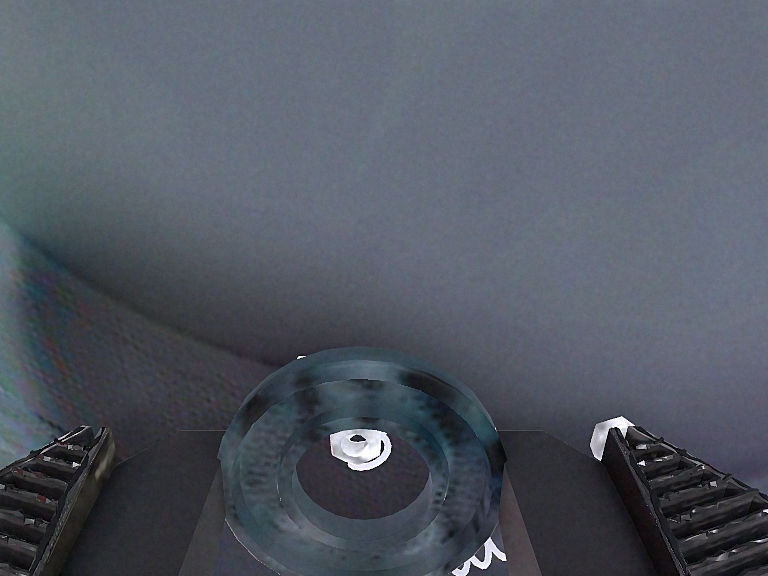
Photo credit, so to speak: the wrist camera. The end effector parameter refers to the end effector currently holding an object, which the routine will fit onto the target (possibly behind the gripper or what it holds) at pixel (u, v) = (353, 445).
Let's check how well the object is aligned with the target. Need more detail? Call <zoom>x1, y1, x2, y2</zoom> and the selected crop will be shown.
<zoom>200, 206, 570, 576</zoom>
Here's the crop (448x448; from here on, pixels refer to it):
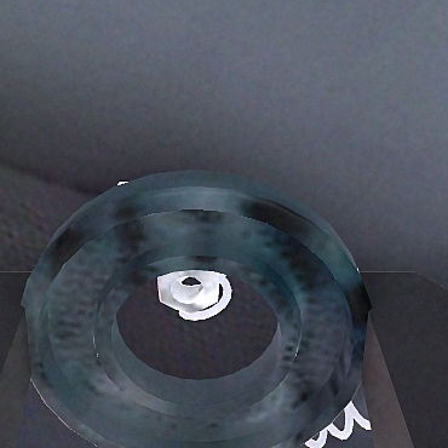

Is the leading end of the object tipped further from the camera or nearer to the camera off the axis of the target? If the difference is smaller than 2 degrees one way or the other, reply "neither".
neither

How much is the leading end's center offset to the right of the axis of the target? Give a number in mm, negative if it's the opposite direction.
2.3

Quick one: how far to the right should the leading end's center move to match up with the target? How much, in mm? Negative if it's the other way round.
-2.3

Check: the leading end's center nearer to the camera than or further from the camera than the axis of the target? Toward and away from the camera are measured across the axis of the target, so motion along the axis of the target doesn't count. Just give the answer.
nearer

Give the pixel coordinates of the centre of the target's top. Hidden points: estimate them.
(185, 290)

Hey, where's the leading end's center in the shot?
(197, 316)

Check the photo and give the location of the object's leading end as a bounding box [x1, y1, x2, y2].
[30, 170, 363, 440]

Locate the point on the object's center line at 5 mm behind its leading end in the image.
(196, 340)

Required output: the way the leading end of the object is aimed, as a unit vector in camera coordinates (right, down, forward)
[0.00, -0.39, 0.92]

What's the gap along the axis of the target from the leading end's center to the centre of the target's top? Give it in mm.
8.1 mm

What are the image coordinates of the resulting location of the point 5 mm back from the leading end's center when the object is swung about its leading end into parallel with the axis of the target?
(193, 340)
